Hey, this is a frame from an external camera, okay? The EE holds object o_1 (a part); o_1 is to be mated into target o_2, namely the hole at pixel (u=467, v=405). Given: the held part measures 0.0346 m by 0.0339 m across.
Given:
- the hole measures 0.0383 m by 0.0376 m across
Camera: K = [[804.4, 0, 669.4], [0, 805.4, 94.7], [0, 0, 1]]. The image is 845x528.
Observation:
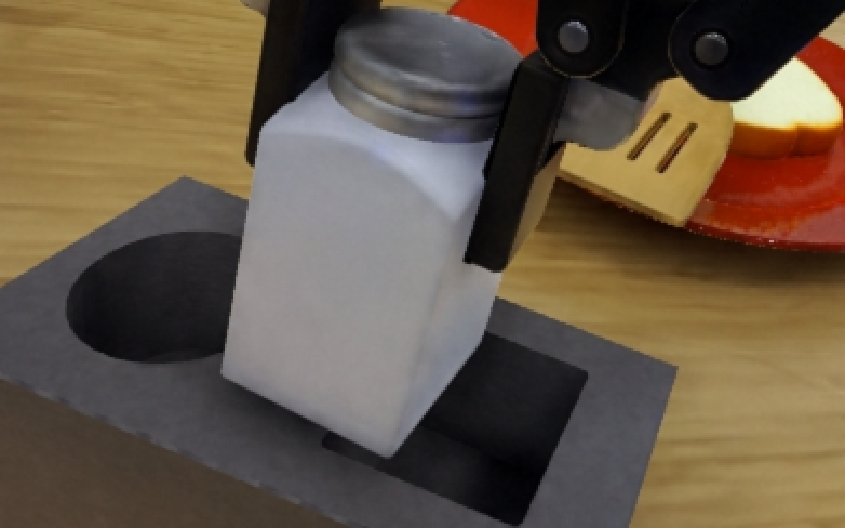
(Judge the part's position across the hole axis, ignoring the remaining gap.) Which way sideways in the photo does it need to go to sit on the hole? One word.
right

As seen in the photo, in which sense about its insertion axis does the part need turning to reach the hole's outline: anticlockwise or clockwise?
anticlockwise

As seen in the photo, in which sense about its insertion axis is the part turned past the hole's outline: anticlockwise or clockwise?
clockwise

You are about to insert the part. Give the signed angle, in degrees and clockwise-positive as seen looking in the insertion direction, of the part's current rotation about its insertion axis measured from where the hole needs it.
+2°

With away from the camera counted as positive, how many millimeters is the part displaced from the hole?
6.7 mm

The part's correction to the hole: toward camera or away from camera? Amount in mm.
Toward camera, 6.7 mm.

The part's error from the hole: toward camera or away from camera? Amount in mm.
Away from camera, 6.7 mm.

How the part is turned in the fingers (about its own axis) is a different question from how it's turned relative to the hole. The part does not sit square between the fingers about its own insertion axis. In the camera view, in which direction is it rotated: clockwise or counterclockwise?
Clockwise

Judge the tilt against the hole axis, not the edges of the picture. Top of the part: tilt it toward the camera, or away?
Toward

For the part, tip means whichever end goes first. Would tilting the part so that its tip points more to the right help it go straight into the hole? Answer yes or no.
yes
